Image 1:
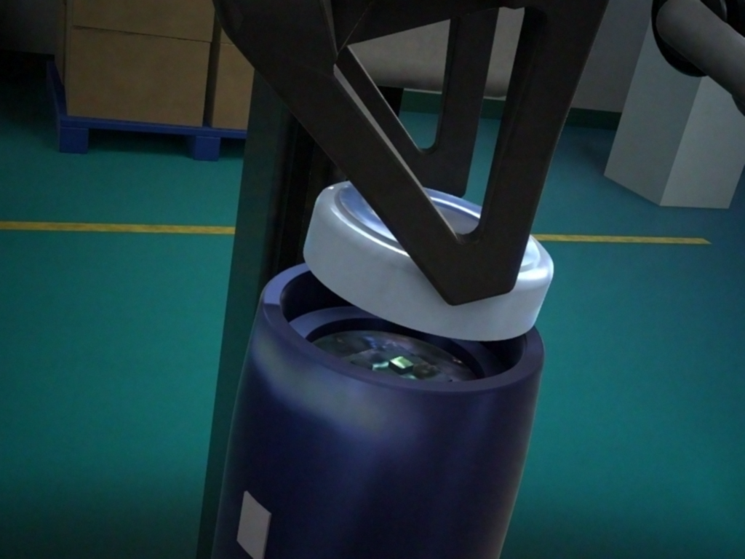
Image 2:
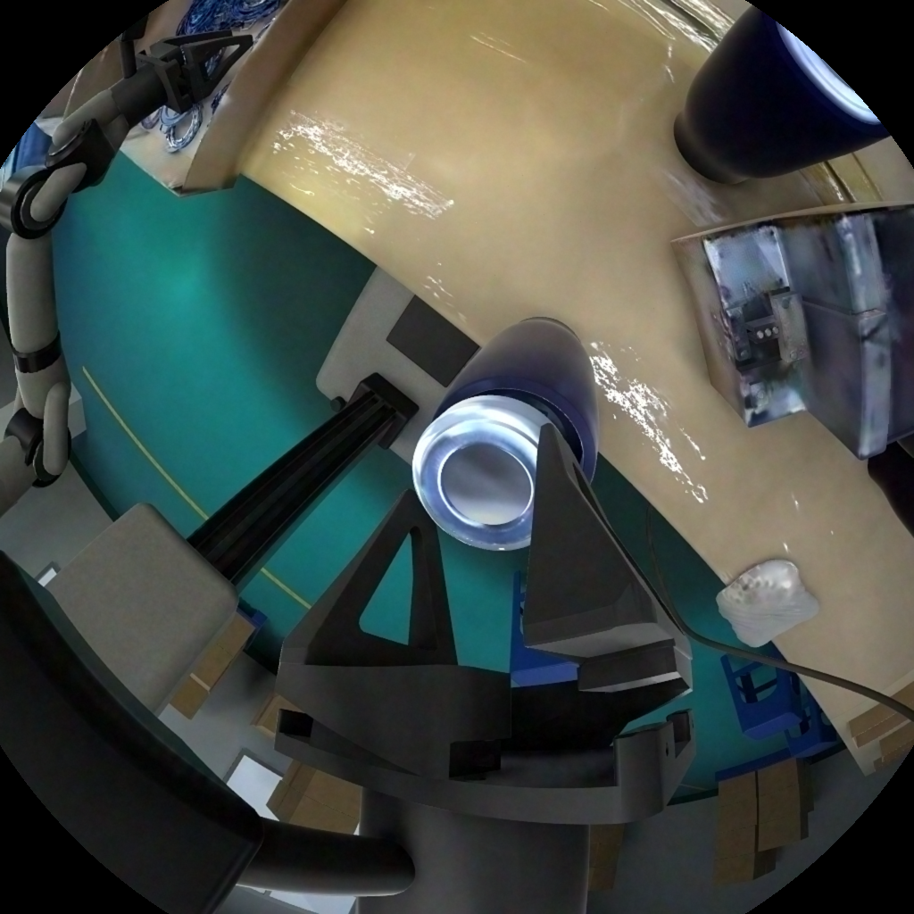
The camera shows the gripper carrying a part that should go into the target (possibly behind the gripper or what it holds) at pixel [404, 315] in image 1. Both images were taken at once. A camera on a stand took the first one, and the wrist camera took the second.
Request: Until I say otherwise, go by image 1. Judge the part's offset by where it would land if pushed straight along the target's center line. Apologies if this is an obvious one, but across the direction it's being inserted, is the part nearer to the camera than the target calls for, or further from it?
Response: further
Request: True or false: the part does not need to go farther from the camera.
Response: True
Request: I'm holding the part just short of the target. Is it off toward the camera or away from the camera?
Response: It's off away from the camera.
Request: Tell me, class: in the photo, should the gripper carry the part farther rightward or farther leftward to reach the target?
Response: It should carry it farther leftward.
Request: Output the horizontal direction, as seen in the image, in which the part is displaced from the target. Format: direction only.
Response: right
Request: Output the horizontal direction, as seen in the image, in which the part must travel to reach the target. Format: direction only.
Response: left
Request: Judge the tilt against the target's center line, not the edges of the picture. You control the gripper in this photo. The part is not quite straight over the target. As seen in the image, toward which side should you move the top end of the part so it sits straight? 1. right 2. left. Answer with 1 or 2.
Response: 2
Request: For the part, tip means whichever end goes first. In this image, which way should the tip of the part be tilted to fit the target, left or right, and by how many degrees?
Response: Right, 5 degrees
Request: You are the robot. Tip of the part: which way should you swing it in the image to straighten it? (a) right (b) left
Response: a
